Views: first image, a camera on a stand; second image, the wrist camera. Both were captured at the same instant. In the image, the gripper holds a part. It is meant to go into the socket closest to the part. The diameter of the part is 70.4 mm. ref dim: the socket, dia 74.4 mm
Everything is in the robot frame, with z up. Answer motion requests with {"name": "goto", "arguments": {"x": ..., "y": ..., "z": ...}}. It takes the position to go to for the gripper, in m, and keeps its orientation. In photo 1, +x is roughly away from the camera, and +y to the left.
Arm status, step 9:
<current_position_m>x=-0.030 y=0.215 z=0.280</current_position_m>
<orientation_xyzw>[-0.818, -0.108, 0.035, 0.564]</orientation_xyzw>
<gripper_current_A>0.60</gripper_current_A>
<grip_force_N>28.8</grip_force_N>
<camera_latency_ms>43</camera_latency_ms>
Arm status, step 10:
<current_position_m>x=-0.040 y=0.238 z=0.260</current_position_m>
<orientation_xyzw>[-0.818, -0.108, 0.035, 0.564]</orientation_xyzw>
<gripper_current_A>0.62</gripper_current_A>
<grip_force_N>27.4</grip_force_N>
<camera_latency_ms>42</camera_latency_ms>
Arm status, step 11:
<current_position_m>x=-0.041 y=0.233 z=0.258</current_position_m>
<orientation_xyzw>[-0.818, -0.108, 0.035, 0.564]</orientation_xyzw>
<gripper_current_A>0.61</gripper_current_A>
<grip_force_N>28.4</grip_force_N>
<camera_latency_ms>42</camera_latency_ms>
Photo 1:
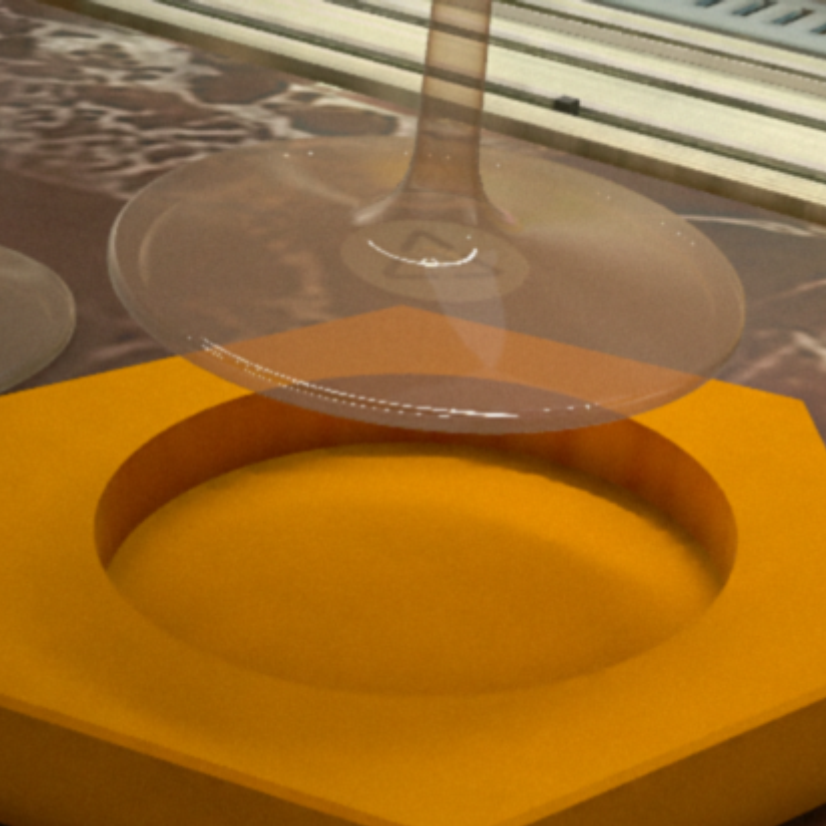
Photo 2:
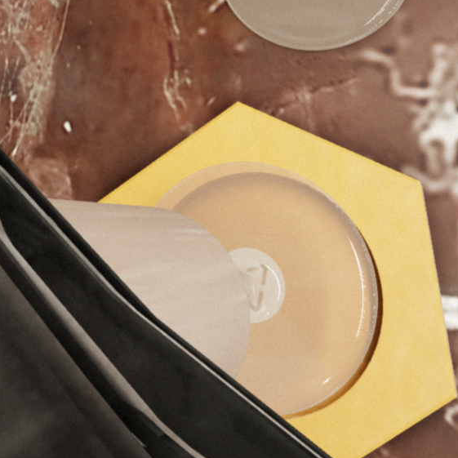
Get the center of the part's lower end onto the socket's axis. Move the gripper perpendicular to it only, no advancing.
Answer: {"name": "goto", "arguments": {"x": -0.044, "y": 0.233, "z": 0.258}}
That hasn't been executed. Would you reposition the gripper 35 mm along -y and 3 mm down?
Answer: {"name": "goto", "arguments": {"x": -0.041, "y": 0.198, "z": 0.255}}
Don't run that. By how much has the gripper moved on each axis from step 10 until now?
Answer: x=-0.001 y=-0.005 z=-0.002
